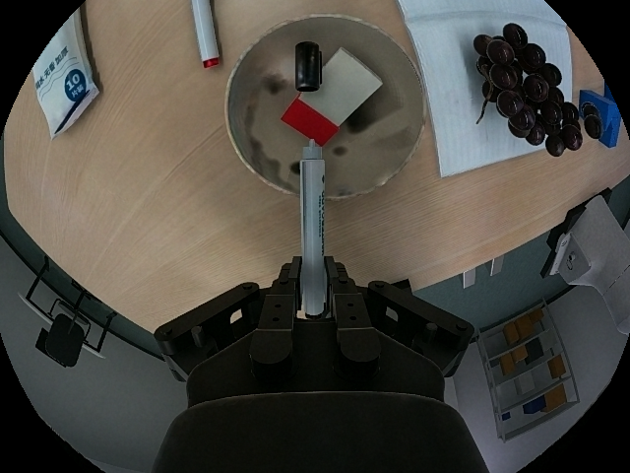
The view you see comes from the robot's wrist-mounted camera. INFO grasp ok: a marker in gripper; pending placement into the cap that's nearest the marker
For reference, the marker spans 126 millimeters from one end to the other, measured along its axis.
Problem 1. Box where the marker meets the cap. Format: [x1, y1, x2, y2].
[250, 60, 390, 200]
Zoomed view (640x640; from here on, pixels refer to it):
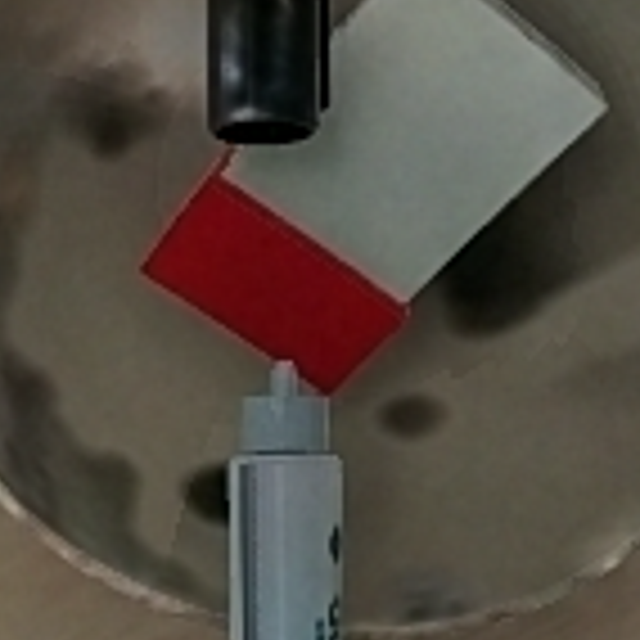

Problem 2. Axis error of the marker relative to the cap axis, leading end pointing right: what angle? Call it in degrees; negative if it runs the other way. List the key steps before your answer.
Leading end at (284, 361)
30 mm back along its center line: (286, 580)
If it were straight, that would be at (287, 578)
The difference has a component of 1.7 px left
At about 7.32 px/mm, that's 1.7 / 7.32 = 0.2 mm
Its rear end leans asin(0.2 / 30) = 0° that way
=> 0

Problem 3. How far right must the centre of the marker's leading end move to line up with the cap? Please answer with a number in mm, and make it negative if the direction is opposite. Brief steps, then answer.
Leading end at (284, 361), cap at (263, 133)
Gap along the axis ≈ 31.8 mm
Pushed straight in, it lands at (281, 136)
Its miss has a component of 17.0 px right
Scale that way ≈ 7.59 px/mm
Offset = 17.0 / 7.59 = 2.2 mm
=> -2.2

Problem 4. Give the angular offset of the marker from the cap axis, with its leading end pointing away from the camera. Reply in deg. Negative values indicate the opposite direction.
4

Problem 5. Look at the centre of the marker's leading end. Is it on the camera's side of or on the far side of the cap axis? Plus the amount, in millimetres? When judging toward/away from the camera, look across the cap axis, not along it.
Hard to tell from this view: somewhere between 2.0 mm to the camera's side and 8.0 mm to the far side. A closer look or another angle would help.

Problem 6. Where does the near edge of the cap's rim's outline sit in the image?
(263, 120)

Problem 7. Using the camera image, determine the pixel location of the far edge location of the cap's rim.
(264, 145)

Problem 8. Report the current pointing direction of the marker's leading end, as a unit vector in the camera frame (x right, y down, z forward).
[-0.01, -0.95, -0.30]
